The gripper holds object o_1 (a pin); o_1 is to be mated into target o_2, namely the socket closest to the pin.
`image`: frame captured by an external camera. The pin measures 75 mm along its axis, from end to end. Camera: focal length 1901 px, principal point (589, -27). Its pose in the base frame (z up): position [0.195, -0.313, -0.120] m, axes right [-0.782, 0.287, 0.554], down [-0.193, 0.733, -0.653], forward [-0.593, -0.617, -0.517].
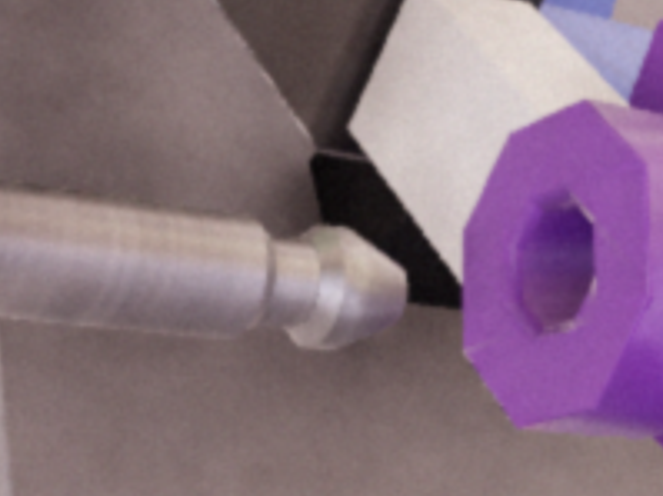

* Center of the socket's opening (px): (550, 261)
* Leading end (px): (394, 295)
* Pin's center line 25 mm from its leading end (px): (39, 252)
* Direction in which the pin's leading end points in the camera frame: [0.79, 0.20, 0.58]
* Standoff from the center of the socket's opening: 0.0118 m
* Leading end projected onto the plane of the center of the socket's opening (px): (535, 309)
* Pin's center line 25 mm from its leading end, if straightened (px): (38, 261)

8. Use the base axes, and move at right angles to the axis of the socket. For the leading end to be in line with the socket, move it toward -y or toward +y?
-y

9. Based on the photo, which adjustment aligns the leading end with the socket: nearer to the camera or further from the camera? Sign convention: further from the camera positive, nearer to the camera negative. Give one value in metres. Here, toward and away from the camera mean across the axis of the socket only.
-0.0012

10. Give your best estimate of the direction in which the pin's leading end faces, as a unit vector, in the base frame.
[-1.00, 0.02, 0.01]

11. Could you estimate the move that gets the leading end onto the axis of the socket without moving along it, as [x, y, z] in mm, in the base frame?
[0.1, -2.0, 3.1]

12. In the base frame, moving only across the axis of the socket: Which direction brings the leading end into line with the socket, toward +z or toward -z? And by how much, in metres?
+z, 0.0031 m

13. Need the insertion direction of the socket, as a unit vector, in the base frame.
[-1.00, 0.00, 0.02]
